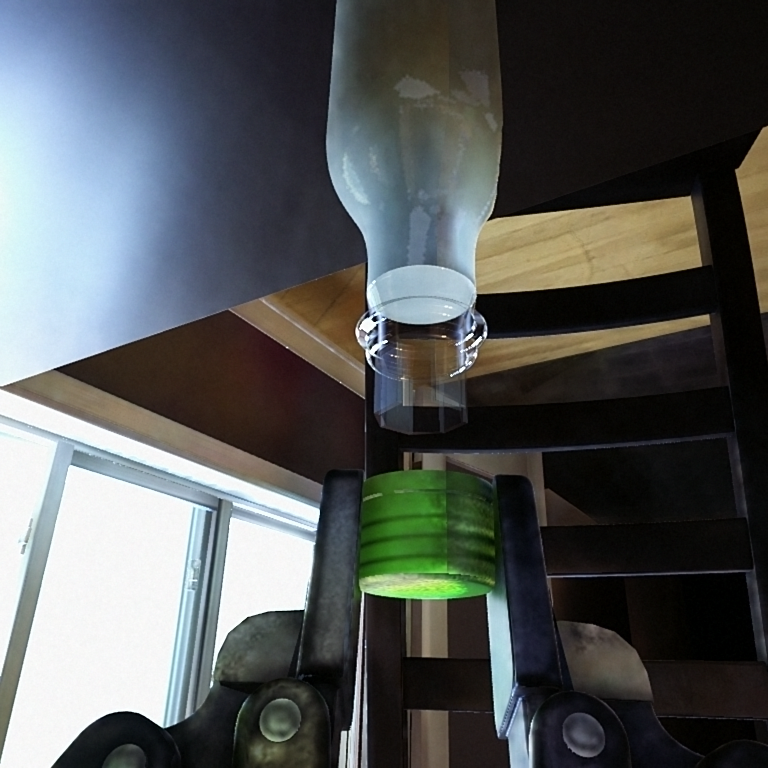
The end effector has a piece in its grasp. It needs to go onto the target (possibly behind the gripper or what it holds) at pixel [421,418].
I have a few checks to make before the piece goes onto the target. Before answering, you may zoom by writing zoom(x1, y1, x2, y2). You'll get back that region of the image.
zoom(260, 280, 690, 710)
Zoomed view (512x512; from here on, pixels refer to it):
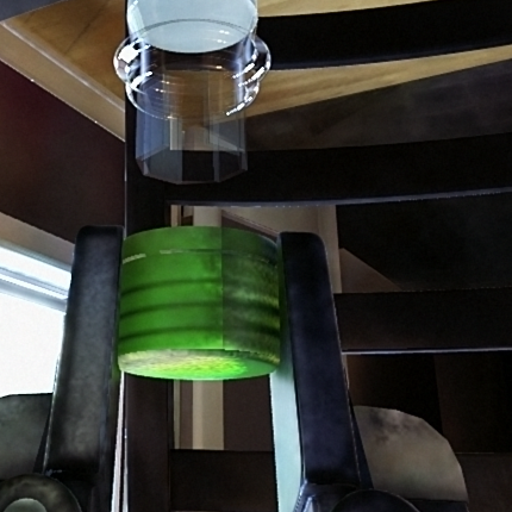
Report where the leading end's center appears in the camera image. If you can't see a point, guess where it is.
(196, 251)
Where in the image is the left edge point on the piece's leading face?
(113, 251)
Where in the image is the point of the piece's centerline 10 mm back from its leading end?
(196, 316)
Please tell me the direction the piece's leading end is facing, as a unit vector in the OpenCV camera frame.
[0.02, -0.90, 0.43]
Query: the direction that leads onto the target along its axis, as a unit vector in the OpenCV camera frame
[0.02, -0.91, 0.42]
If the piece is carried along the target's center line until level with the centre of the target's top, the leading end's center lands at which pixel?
(195, 139)
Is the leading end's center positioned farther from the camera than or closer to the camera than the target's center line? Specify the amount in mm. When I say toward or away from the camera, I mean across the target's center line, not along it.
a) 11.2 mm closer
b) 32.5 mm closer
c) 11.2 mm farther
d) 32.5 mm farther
a
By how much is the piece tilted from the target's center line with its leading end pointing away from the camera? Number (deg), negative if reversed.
1
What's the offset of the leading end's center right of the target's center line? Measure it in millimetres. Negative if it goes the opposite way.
0.6
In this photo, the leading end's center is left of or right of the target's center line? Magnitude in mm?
0.6 mm right
